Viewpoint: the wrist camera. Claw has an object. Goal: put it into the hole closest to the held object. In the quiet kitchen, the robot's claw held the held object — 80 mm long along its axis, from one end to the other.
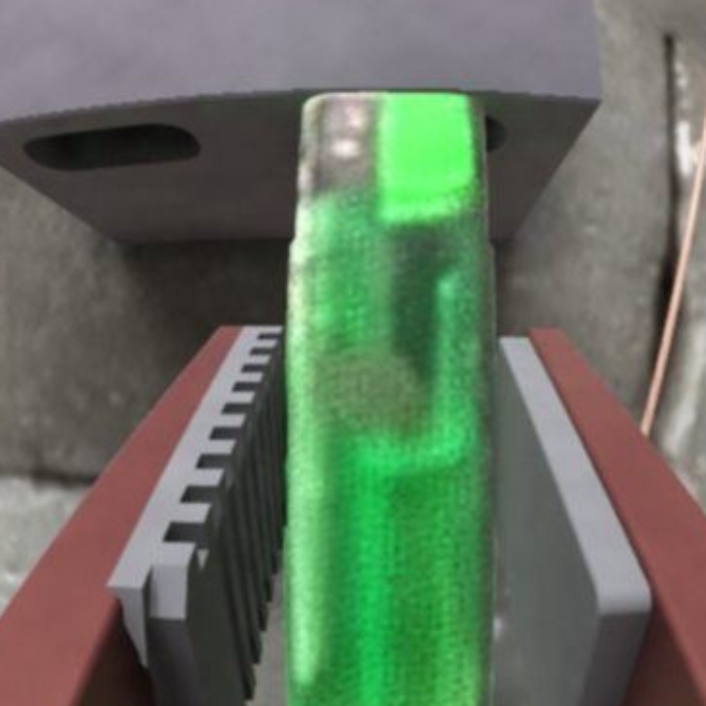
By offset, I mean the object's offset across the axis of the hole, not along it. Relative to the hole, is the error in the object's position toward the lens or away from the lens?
Toward the lens
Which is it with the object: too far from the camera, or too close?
Too close to the camera, 9.9 mm.
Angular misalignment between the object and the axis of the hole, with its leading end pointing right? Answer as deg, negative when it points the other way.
0.0
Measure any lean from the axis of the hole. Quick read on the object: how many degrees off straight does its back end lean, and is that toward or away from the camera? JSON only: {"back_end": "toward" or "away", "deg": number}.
{"back_end": "toward", "deg": 3.7}
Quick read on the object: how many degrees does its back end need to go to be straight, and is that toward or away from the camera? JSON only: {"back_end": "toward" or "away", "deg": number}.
{"back_end": "away", "deg": 3.7}
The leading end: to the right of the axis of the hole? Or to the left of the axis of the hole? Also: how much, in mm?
2.0 mm left
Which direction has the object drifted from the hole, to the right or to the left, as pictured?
It has drifted to the left.
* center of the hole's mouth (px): (408, 134)
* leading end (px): (393, 113)
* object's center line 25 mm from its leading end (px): (391, 311)
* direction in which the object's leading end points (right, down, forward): [0.00, -1.00, 0.04]
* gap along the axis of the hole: 1.5 mm
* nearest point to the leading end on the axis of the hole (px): (408, 144)
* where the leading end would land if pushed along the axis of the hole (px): (393, 103)
